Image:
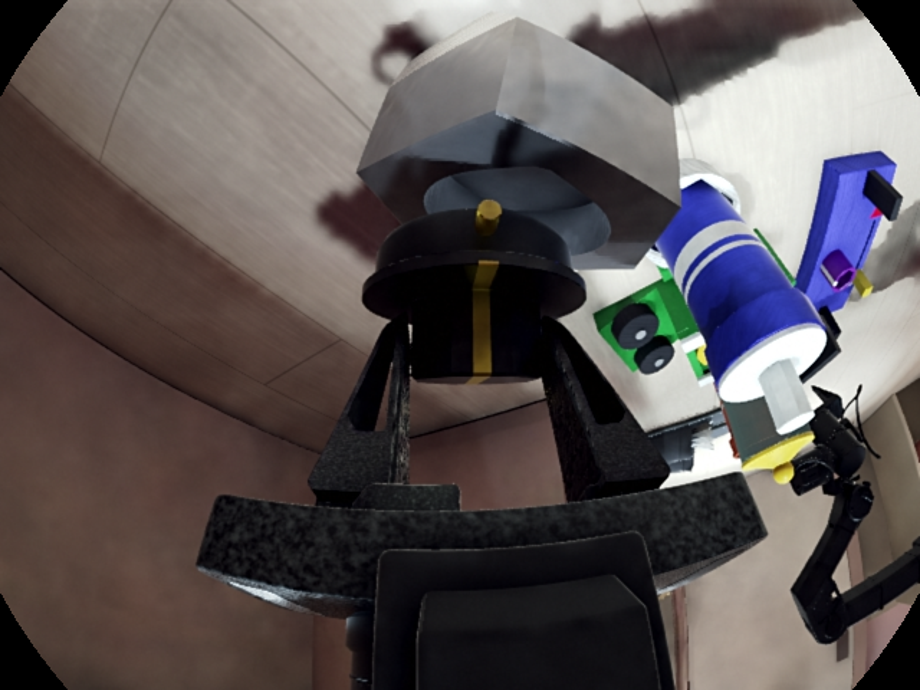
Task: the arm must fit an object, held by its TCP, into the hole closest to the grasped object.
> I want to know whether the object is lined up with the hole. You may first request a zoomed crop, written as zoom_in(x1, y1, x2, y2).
zoom_in(160, 0, 670, 510)
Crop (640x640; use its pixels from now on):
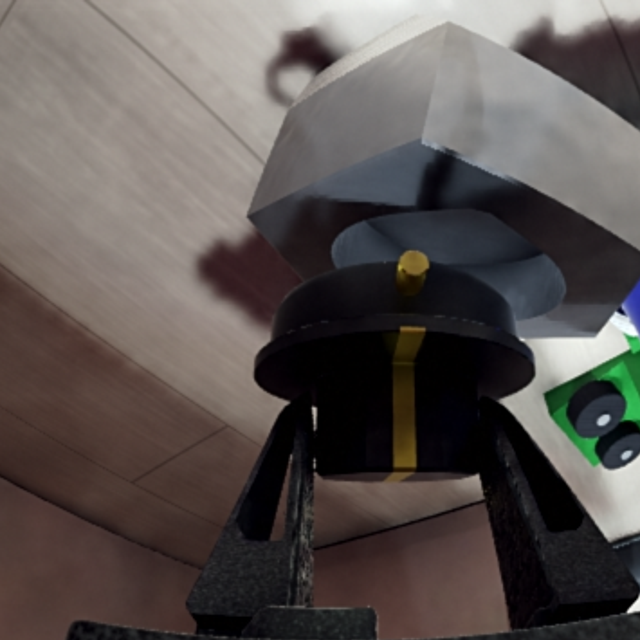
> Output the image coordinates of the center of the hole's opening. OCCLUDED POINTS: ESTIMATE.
(447, 278)
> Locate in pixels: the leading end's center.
(393, 318)
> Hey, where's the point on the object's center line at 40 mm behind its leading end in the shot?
(395, 455)
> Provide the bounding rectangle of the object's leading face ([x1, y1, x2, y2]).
[277, 259, 509, 356]
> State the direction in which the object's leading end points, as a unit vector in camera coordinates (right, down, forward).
[0.00, -0.99, 0.16]
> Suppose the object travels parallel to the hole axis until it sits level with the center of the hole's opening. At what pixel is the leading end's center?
(408, 250)
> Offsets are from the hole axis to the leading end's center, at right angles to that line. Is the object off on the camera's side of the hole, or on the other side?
the camera's side
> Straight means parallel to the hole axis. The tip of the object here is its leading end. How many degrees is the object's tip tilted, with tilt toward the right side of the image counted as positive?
-12°
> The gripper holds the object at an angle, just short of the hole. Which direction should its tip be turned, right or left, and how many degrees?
Right, 12 degrees
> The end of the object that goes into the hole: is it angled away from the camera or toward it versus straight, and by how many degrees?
Away from the camera, 5°
